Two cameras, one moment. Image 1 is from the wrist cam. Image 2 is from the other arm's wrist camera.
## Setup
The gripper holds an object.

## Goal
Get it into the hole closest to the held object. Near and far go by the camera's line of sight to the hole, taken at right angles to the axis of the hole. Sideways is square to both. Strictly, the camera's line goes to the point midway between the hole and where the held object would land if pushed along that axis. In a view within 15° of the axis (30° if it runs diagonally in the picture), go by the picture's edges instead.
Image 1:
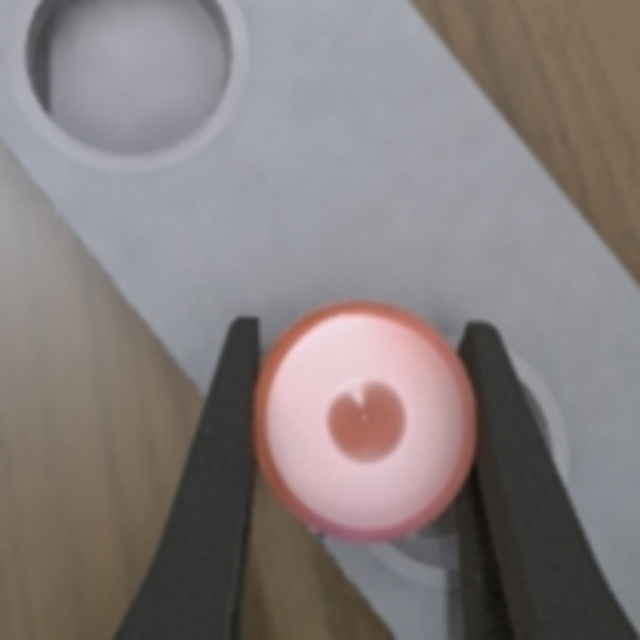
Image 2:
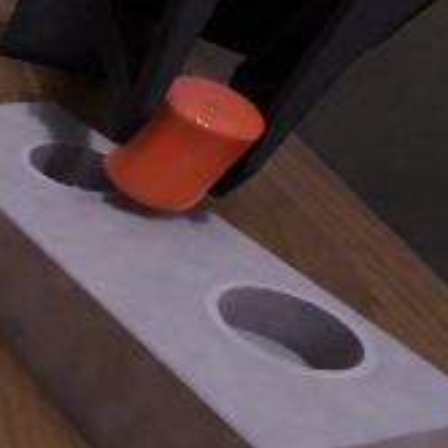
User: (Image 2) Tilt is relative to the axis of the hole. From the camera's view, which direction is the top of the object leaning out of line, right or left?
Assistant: Right
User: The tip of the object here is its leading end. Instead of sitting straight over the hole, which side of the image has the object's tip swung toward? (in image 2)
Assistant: Left
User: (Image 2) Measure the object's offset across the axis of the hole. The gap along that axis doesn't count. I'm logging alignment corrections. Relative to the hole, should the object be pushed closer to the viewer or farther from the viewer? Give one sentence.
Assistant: It should be pushed farther from the viewer.
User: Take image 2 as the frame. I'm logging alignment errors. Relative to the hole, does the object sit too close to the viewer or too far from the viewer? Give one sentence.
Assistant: It sits too close to the viewer.
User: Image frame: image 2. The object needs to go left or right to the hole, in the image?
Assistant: Left
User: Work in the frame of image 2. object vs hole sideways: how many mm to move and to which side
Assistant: 18.5 mm, left
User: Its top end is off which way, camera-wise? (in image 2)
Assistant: Toward the camera.
